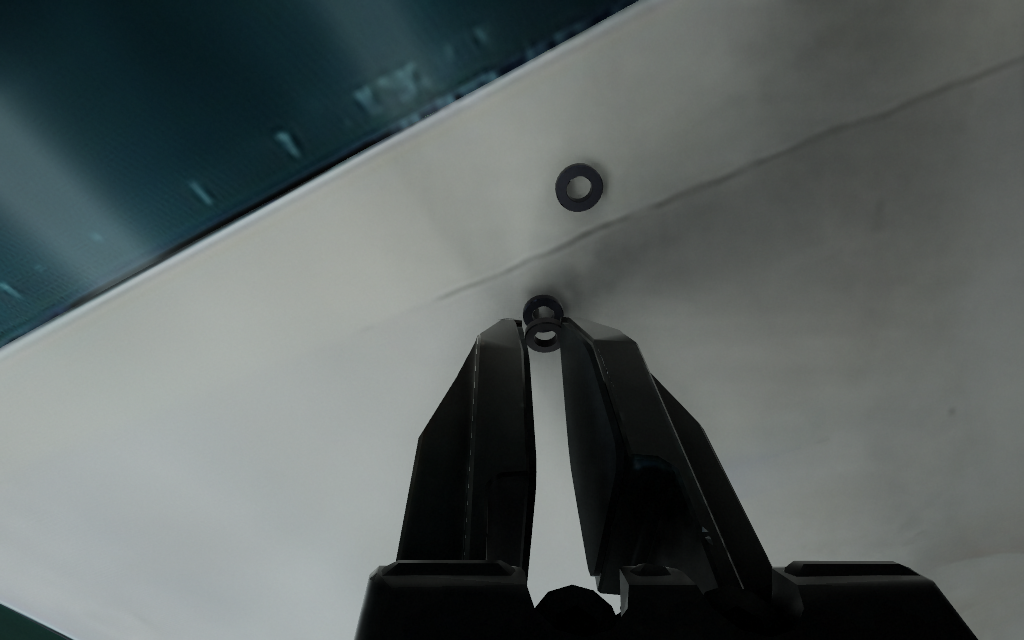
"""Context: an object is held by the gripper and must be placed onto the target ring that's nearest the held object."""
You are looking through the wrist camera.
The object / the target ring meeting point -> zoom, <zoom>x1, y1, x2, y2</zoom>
<zoom>490, 270, 590, 370</zoom>
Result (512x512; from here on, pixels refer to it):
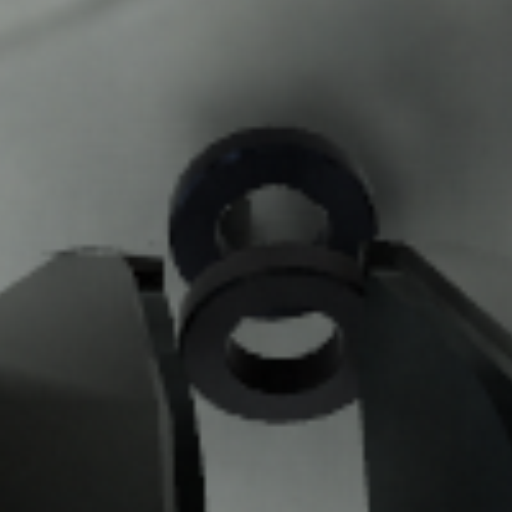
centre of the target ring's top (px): [272, 237]
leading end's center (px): [282, 318]
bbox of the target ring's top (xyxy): [168, 146, 377, 323]
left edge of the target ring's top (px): [168, 248]
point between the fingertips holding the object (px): [282, 293]
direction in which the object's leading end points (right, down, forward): [-0.01, -0.66, 0.75]
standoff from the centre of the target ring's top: 4 mm
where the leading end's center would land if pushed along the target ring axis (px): [277, 275]
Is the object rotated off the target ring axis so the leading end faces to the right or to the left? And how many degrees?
right, 1°
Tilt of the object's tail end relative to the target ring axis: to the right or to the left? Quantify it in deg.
left, 1°
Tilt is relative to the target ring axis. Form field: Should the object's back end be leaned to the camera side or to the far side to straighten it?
The back end should be leaned 9° to the camera side.
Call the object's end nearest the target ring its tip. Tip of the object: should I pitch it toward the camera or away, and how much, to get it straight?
Away, 9°
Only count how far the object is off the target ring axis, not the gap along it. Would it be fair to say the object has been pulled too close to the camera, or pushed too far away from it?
pushed
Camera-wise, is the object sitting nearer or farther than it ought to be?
farther
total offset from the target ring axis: 2 mm
